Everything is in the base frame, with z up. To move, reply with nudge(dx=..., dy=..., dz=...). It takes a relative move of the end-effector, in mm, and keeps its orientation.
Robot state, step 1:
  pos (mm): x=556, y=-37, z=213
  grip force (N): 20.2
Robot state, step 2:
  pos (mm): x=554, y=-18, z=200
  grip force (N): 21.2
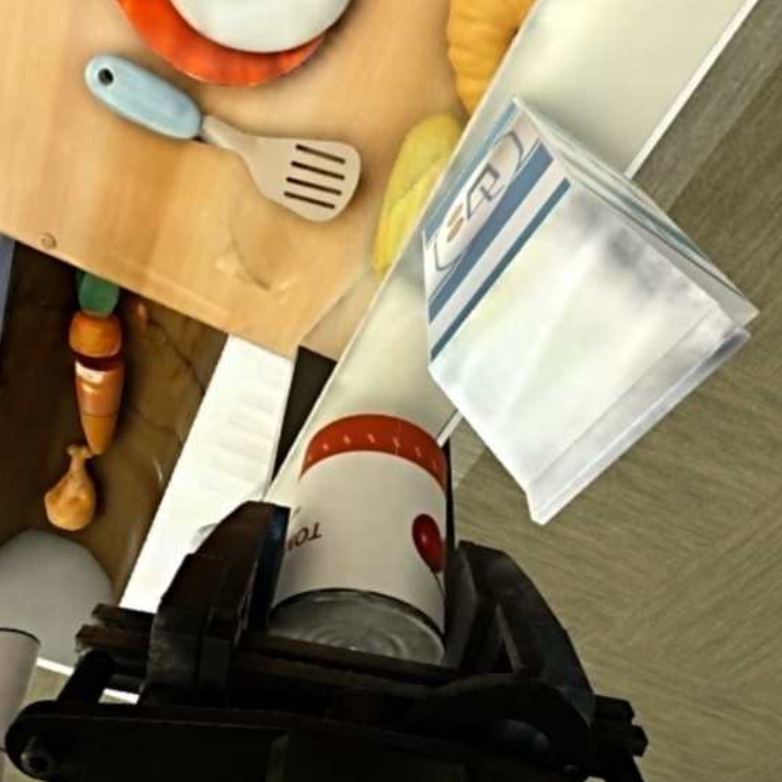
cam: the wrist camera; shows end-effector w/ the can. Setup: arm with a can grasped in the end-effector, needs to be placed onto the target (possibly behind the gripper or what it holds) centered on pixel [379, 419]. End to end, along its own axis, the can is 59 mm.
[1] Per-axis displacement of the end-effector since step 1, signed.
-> x=-2, y=19, z=-13

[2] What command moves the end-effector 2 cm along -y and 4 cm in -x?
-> nudge(dx=-40, dy=-20, dz=0)
